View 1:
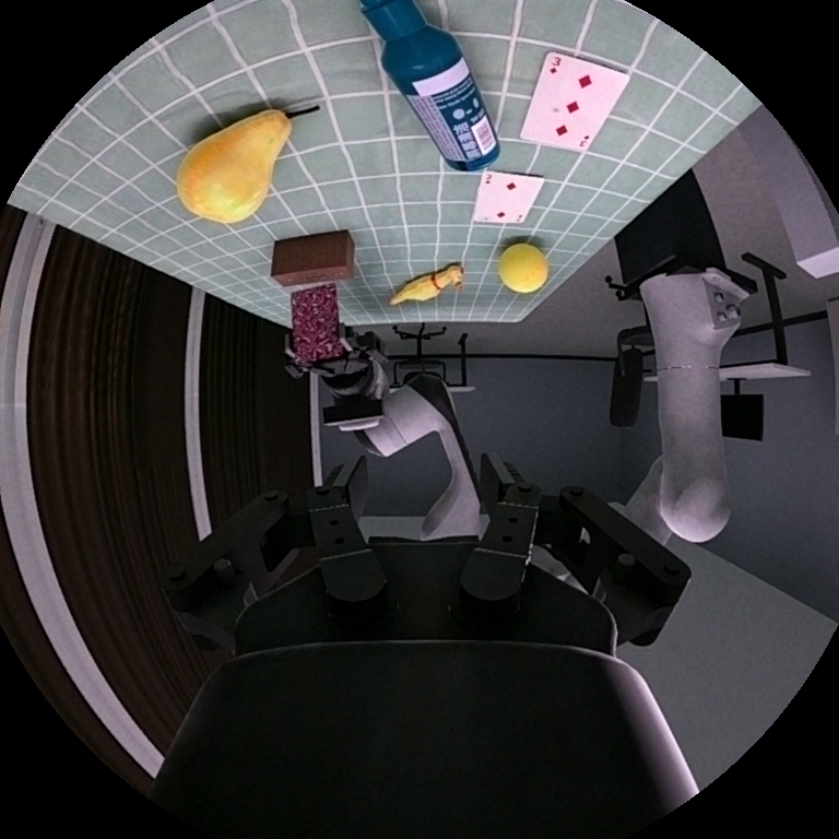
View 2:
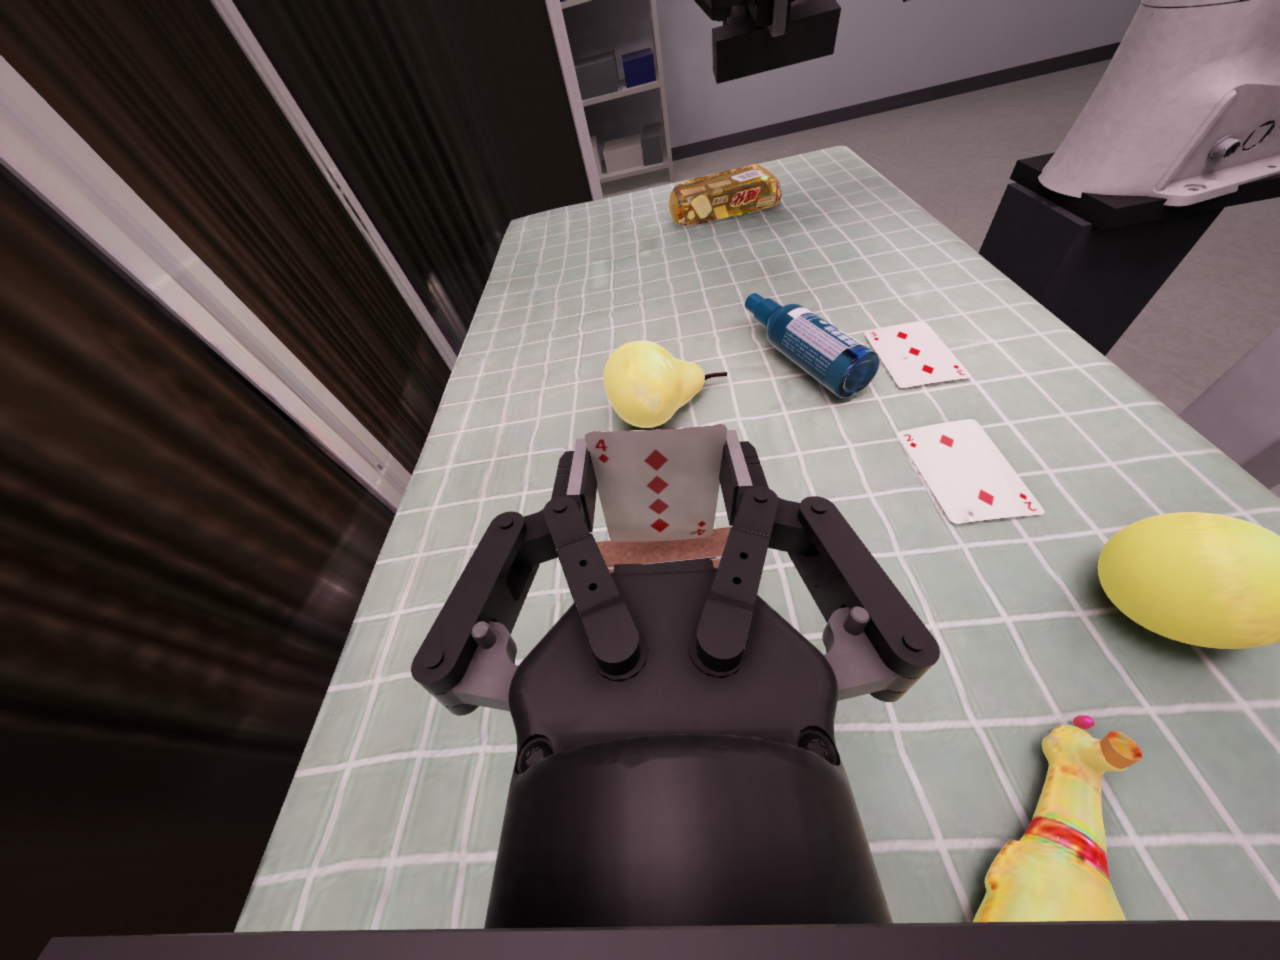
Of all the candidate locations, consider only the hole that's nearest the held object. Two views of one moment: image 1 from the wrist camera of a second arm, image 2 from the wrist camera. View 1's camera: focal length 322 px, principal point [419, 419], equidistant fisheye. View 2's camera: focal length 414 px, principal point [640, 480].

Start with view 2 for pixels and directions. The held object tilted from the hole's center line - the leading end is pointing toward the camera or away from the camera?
Away
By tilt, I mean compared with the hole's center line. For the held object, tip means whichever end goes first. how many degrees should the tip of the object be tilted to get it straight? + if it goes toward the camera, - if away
+2°
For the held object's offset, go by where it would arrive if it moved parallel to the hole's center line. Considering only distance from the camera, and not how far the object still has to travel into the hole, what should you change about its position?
Move it closer to the camera
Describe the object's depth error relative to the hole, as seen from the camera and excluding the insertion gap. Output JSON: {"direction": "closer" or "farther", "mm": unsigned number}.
{"direction": "farther", "mm": 7.1}
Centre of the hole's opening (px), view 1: [315, 277]
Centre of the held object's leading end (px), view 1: [312, 287]
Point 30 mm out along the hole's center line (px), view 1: [313, 300]
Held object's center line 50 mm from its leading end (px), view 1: [315, 327]
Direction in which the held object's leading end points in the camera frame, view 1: [-0.14, -0.99, -0.05]
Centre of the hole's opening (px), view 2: [665, 564]
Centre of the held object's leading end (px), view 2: [661, 539]
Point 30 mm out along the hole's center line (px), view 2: [657, 538]
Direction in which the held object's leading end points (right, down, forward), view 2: [0.07, 0.61, 0.79]
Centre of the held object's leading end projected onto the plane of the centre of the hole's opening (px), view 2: [665, 553]
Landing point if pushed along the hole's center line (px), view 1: [313, 274]
